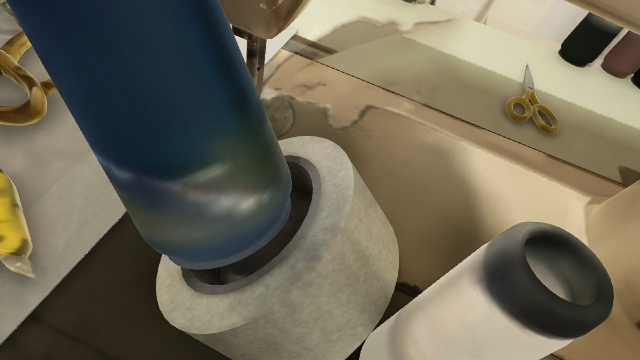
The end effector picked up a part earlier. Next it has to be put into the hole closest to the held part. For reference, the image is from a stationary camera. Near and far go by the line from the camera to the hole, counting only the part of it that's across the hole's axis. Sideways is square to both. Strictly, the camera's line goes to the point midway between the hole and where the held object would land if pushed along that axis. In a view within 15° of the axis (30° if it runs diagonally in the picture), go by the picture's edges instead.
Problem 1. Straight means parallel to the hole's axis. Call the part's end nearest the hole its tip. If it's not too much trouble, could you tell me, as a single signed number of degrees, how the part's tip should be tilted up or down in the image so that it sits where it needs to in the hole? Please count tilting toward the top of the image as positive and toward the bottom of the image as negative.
+17°
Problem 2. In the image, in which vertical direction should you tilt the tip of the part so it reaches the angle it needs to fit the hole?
Up
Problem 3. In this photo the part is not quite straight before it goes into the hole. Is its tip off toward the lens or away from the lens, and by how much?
Away from the lens, 4°
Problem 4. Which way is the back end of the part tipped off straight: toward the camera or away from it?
The back end is tipped toward the camera.
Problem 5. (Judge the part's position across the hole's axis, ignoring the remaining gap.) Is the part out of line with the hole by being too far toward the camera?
Yes
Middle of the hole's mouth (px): [247, 216]
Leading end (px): [228, 219]
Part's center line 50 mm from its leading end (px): [164, 86]
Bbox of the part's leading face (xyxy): [165, 181, 291, 269]
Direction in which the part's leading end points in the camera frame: [0.23, 0.81, 0.54]
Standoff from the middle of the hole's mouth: 7.3 mm
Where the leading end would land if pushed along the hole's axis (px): [241, 230]
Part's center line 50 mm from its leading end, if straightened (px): [114, 112]
